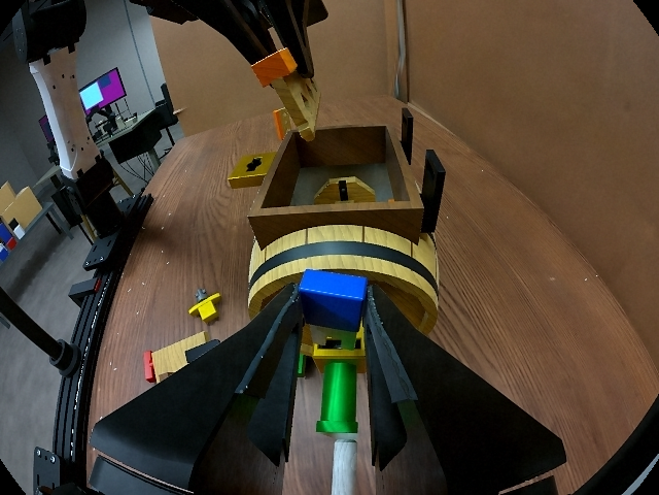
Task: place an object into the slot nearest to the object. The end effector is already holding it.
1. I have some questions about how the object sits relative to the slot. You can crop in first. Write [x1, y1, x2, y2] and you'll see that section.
[300, 250, 410, 360]
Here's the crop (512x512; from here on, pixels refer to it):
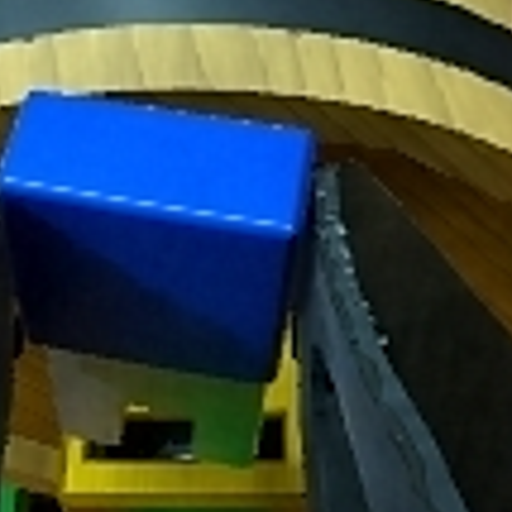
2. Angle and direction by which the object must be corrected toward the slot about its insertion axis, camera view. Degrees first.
9° counterclockwise
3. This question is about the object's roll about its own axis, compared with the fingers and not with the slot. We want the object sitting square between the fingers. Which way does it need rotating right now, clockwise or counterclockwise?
It needs rotating counterclockwise, by 10°.
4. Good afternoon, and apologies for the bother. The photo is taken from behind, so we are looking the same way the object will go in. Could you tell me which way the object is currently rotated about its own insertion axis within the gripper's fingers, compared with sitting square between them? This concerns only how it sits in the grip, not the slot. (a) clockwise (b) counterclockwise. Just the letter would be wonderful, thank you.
a
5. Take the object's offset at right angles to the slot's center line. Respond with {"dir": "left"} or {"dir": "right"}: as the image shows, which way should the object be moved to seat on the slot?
{"dir": "right"}
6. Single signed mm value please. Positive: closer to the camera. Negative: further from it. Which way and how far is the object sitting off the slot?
3
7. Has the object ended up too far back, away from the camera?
No
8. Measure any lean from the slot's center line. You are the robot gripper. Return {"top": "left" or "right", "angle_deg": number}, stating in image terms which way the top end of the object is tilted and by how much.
{"top": "right", "angle_deg": 5}
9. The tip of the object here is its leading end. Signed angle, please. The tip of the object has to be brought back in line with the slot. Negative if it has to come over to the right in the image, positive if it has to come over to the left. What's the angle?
-5°
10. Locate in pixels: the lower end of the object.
[160, 445]
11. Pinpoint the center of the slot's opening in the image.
[185, 436]
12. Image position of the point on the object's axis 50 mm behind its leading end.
[157, 162]
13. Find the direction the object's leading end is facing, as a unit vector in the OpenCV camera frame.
[0.02, 0.70, 0.71]
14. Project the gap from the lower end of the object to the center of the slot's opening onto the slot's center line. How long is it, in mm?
6 mm
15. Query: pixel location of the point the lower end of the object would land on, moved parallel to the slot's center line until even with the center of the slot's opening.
[165, 466]
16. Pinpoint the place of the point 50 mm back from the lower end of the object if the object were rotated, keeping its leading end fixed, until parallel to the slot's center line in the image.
[94, 170]
